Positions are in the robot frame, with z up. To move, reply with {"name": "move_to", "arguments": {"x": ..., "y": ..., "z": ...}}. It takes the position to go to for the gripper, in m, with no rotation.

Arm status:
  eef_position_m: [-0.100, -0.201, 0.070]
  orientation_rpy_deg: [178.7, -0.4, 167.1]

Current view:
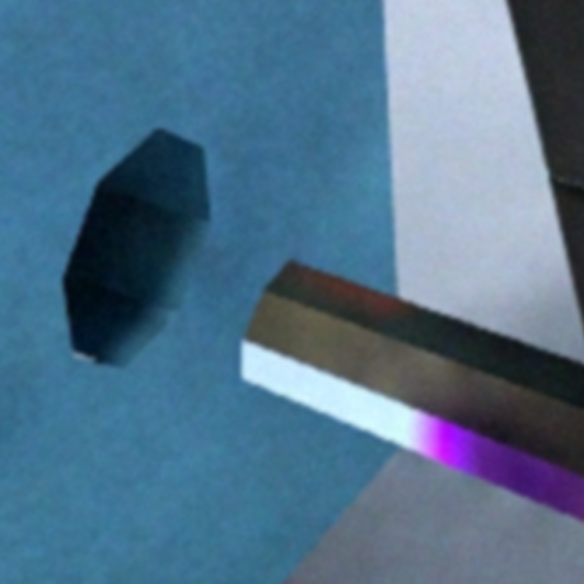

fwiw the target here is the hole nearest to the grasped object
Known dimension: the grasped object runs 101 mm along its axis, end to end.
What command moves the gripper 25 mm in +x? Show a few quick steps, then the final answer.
Now at [-0.100, -0.201, 0.070]
Move by [0.025, 0.000, 0.000]
x: -0.100 + 0.025 = -0.075
y: -0.201 + 0.000 = -0.201
z: 0.070 + 0.000 = 0.070
So: {"name": "move_to", "arguments": {"x": -0.075, "y": -0.201, "z": 0.070}}
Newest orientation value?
[178.7, -0.4, 167.1]
